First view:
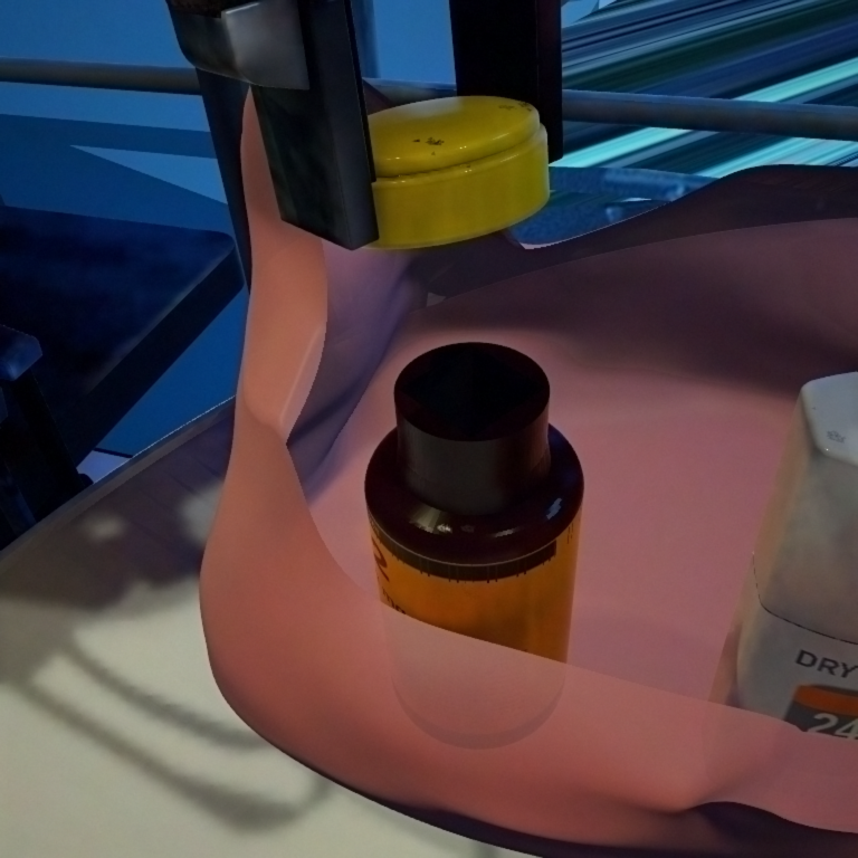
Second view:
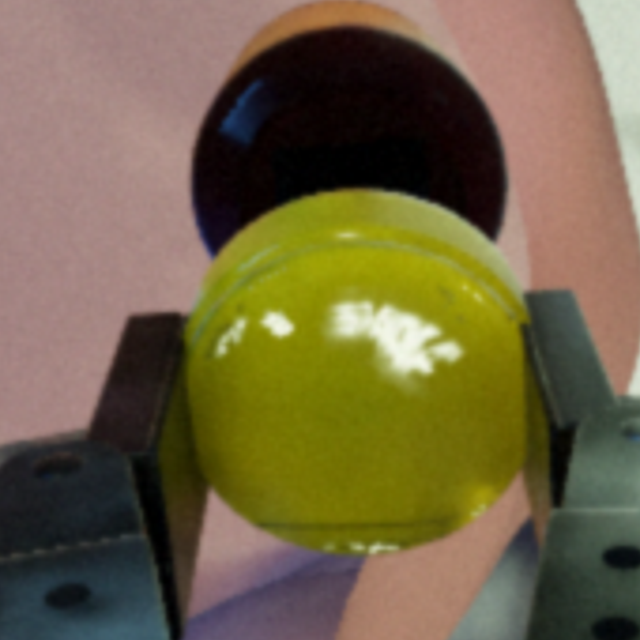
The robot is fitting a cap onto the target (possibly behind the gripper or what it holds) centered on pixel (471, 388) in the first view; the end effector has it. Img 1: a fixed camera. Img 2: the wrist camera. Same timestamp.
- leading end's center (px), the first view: [438, 208]
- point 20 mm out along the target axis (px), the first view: [469, 306]
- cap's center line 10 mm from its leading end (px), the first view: [429, 152]
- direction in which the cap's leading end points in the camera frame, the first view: [0.16, 0.85, 0.50]
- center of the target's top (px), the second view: [354, 218]
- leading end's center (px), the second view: [362, 348]
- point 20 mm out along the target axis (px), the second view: [358, 249]
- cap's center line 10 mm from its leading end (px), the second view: [361, 392]
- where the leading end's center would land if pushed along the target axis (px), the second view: [355, 277]
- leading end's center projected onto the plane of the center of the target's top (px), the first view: [445, 369]
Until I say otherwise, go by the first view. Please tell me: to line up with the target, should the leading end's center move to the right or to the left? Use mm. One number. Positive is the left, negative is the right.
-5.1
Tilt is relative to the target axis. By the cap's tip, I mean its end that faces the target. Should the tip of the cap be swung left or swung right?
It should be swung left.
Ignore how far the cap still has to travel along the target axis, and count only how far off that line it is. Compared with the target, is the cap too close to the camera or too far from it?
Too far
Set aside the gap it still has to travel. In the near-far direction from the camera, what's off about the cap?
It's too far from the camera.
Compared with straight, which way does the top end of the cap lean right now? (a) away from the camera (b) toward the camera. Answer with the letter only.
a
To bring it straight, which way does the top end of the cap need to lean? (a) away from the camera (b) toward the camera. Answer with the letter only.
b
